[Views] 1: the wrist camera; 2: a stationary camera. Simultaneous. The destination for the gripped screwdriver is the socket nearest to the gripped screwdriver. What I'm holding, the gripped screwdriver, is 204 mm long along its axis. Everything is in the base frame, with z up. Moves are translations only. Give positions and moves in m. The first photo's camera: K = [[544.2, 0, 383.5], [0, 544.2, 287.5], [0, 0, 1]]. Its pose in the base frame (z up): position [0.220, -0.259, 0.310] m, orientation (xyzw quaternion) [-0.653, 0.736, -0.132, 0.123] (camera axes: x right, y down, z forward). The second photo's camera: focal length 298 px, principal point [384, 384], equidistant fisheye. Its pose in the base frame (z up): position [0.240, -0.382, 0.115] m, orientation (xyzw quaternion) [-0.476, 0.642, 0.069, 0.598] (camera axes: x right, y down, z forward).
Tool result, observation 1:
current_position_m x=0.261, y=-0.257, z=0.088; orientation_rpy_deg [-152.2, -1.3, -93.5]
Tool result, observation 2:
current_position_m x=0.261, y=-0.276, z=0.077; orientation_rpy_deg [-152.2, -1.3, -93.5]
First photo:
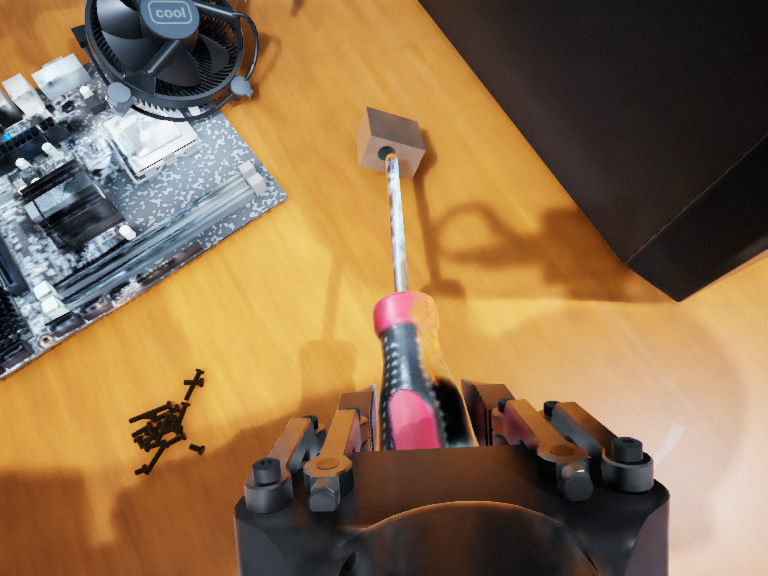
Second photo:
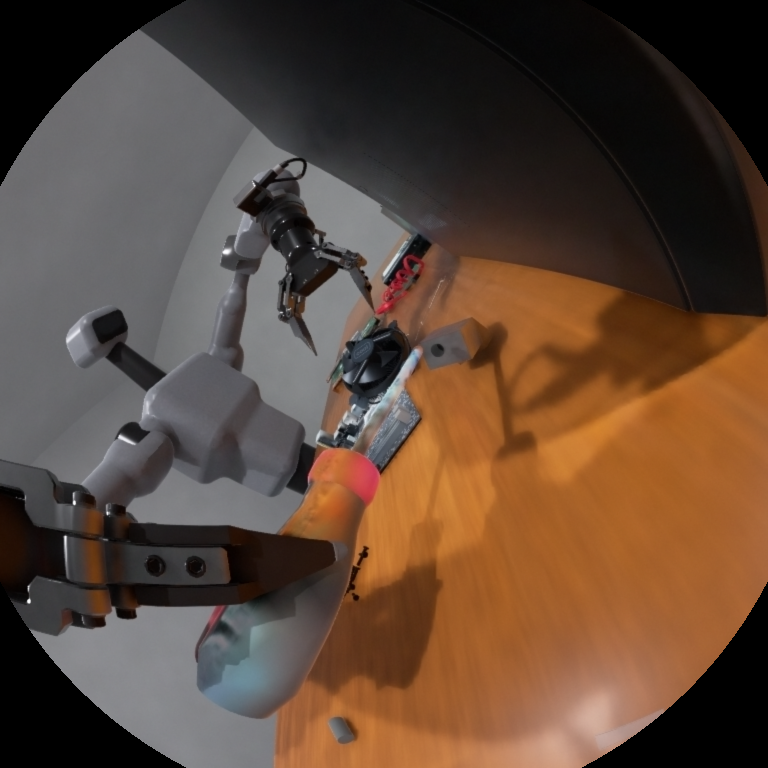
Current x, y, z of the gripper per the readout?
x=0.261, y=-0.276, z=0.077

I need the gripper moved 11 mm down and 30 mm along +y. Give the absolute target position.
x=0.261, y=-0.246, z=0.066

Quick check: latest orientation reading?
[-152.2, -1.3, -93.5]

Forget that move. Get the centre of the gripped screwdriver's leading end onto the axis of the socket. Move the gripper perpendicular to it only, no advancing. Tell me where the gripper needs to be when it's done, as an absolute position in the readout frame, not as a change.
x=0.257, y=-0.275, z=0.068

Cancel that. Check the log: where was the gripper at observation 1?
x=0.261, y=-0.257, z=0.088
